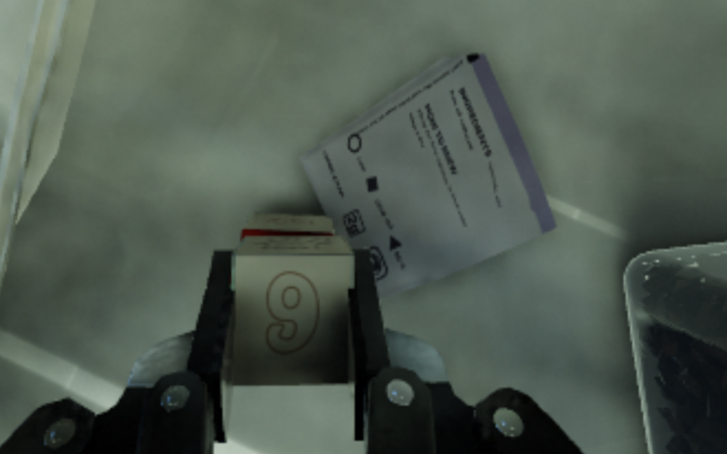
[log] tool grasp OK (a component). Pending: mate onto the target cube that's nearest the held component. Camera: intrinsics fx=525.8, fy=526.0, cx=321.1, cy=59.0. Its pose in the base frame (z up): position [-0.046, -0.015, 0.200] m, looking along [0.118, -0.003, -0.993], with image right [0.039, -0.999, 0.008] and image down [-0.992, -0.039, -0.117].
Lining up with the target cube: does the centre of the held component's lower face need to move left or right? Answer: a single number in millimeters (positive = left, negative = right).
3
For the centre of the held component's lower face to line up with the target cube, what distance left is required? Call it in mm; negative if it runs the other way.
3
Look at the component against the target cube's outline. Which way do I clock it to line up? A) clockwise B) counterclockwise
A
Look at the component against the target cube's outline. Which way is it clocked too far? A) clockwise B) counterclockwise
B
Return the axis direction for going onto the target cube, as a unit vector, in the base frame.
[0.00, 0.00, -1.00]
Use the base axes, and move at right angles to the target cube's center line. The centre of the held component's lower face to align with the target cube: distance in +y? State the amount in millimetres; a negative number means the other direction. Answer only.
3
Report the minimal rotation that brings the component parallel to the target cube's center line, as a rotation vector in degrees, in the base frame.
[-2, -4, 0]
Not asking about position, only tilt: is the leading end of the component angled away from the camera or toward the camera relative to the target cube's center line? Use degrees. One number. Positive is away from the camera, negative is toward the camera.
4.3
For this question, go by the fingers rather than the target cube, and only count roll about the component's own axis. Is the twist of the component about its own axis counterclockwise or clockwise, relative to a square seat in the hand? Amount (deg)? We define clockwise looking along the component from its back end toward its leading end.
0.4° clockwise
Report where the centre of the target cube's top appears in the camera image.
[285, 280]
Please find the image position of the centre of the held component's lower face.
[294, 288]
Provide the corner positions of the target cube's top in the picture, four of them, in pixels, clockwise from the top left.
[240, 228], [334, 232], [331, 333], [235, 329]
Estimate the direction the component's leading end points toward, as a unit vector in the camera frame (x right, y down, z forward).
[-0.04, 0.19, 0.98]
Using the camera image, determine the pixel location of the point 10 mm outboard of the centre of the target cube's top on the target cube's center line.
[283, 290]
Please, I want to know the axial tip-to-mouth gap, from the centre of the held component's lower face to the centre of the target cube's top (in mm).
7
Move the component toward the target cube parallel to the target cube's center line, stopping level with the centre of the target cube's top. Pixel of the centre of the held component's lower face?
[294, 281]
